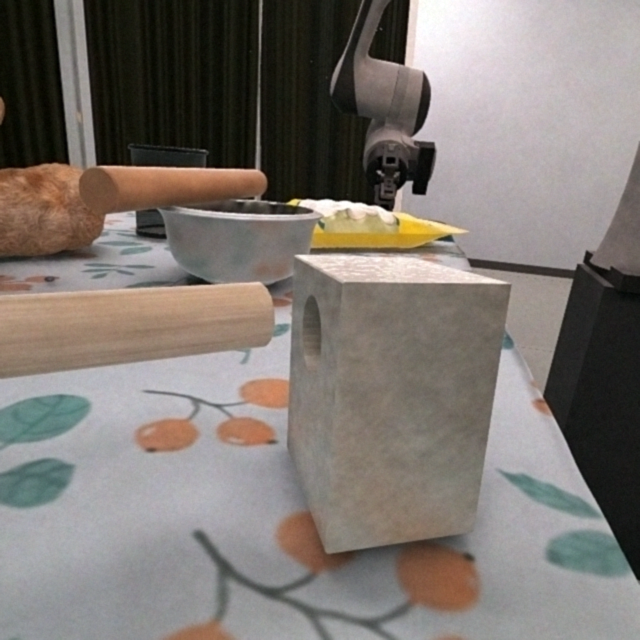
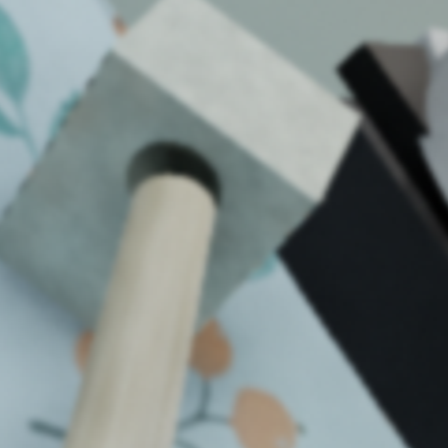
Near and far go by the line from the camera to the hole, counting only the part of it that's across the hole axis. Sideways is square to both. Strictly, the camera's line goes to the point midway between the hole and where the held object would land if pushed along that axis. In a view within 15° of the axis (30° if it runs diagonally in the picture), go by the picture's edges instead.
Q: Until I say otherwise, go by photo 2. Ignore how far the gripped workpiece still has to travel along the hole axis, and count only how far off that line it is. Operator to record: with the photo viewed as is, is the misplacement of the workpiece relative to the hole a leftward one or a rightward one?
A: Rightward

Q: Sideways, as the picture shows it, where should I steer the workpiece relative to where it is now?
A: Further left

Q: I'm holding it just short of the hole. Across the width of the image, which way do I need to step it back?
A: To the left.

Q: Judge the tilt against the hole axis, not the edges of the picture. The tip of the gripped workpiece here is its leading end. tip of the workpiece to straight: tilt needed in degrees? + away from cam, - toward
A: +2°

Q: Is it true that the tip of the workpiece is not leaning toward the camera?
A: No

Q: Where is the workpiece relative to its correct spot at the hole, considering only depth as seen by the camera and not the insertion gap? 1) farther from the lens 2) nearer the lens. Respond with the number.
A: 2

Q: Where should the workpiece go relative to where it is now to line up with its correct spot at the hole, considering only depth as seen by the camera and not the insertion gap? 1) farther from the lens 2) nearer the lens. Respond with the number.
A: 1

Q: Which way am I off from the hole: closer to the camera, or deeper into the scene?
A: Closer to the camera.

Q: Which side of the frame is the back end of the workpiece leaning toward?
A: Right

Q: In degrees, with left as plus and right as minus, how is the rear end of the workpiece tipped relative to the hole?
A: -14°

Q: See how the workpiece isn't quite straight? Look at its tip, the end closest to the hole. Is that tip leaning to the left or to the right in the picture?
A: Left
